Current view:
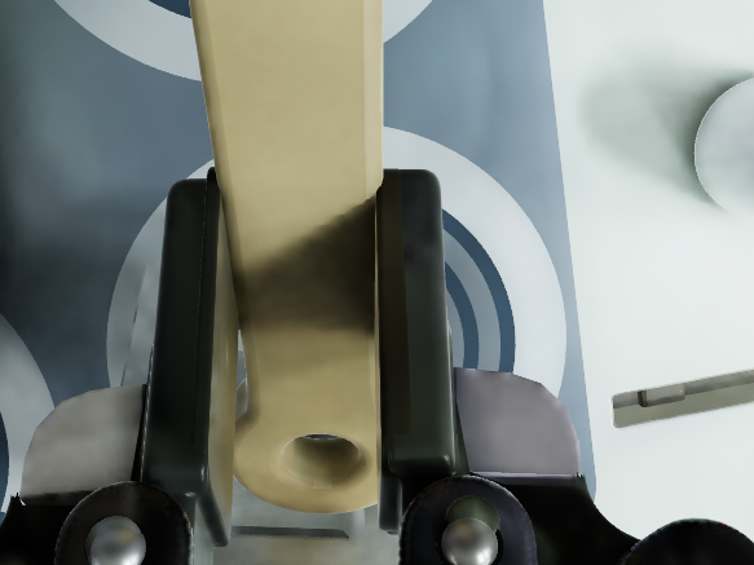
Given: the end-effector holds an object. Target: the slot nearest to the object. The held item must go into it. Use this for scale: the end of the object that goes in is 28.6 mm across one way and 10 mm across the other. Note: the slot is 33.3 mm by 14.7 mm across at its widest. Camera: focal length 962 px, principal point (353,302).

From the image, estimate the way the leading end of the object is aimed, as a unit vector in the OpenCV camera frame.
[0.03, 0.72, 0.69]
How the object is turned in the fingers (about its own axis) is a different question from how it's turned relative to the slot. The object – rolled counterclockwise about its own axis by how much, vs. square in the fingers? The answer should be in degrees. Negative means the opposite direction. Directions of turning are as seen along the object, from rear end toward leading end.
-0.7
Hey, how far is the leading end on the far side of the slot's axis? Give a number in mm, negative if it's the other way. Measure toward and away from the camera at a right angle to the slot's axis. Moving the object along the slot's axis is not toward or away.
+0.9
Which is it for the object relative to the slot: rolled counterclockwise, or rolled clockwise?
Clockwise
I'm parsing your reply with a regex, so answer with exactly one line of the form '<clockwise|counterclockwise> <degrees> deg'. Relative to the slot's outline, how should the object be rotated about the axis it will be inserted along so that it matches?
counterclockwise 1.6 deg
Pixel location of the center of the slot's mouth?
(260,495)
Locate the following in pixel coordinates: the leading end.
(326,492)
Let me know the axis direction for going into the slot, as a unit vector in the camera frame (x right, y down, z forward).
[-0.10, 0.72, 0.68]
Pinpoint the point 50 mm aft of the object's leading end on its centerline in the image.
(307,257)
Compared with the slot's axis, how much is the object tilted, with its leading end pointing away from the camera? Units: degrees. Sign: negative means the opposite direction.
+0.6
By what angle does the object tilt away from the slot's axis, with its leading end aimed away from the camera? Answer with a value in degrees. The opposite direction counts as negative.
+0.6
